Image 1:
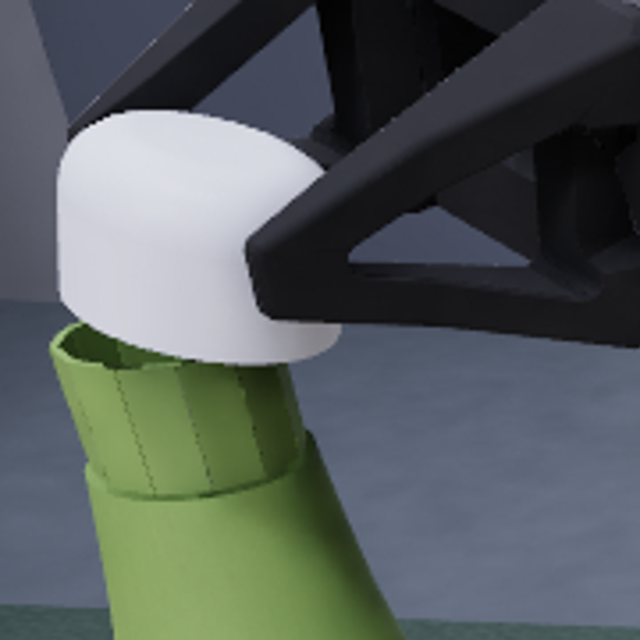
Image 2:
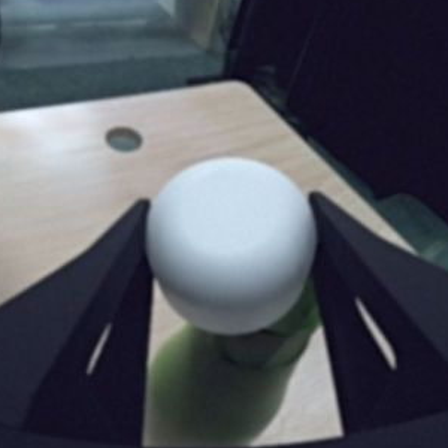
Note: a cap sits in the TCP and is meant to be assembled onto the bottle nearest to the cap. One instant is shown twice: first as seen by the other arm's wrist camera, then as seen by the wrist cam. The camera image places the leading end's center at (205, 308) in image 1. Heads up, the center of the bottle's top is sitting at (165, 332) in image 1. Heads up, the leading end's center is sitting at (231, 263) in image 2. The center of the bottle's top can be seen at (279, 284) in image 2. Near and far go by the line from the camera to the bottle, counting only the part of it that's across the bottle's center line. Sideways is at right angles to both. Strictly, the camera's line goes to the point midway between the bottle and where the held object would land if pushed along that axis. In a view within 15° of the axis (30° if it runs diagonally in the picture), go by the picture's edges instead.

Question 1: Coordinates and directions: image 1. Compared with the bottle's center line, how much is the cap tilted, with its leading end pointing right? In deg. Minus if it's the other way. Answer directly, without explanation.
-15.1

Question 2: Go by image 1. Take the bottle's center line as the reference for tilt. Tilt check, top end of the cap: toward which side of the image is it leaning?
Right

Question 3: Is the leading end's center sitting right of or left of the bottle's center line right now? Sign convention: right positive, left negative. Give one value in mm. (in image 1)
7.5

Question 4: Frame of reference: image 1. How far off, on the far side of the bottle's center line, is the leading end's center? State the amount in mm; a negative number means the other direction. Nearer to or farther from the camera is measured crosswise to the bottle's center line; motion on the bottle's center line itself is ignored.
-15.3

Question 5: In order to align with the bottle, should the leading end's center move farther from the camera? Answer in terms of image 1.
yes
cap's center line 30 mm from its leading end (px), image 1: (211, 142)
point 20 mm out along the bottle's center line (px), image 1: (132, 225)
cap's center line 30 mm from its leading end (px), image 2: (231, 211)
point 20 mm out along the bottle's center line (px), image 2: (301, 247)
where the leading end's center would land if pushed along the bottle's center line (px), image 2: (224, 278)
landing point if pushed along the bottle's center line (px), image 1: (219, 353)

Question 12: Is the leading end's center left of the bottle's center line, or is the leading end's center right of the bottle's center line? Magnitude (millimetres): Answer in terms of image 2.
left, 15.6 mm

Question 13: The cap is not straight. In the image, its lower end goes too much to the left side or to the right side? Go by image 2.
right
